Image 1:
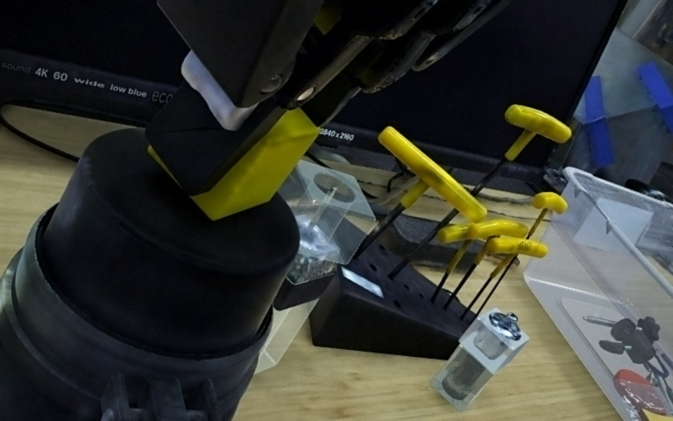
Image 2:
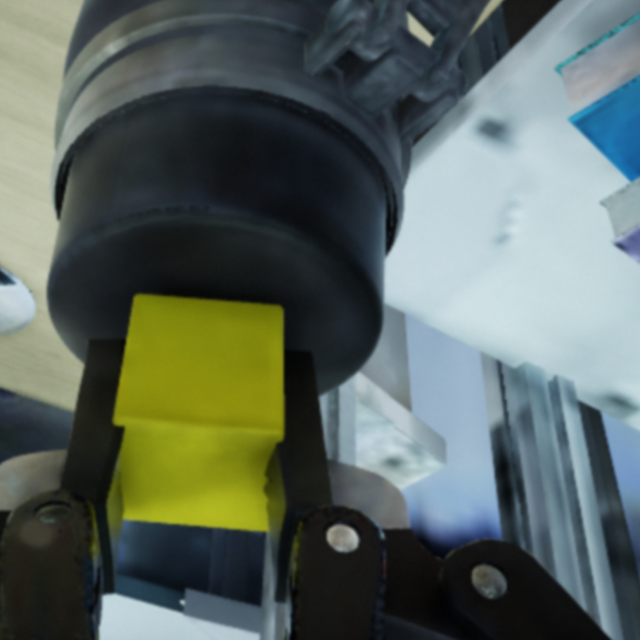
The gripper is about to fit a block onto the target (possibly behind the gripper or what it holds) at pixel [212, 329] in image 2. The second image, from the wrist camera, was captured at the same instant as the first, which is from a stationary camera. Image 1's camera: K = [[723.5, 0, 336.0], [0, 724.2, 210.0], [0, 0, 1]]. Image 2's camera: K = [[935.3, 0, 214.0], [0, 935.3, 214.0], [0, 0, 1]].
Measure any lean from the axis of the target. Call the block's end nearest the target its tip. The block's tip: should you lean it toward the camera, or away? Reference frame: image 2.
toward
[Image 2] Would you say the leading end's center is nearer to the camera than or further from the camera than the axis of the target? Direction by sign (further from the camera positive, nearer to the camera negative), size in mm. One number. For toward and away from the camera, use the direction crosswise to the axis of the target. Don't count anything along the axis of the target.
-1
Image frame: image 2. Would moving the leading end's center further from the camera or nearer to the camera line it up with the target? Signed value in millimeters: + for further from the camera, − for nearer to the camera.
1
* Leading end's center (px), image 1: [209, 177]
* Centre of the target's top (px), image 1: [200, 190]
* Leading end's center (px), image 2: [207, 349]
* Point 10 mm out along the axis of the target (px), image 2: [207, 374]
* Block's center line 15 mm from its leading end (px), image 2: [201, 413]
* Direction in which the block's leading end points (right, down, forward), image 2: [0.07, -0.62, 0.78]
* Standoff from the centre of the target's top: 5 mm
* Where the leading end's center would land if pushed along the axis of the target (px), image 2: [210, 328]
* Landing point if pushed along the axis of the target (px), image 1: [202, 191]
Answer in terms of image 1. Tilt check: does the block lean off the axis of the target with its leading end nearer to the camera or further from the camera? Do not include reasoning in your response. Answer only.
Further
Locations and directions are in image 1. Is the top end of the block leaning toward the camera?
Yes
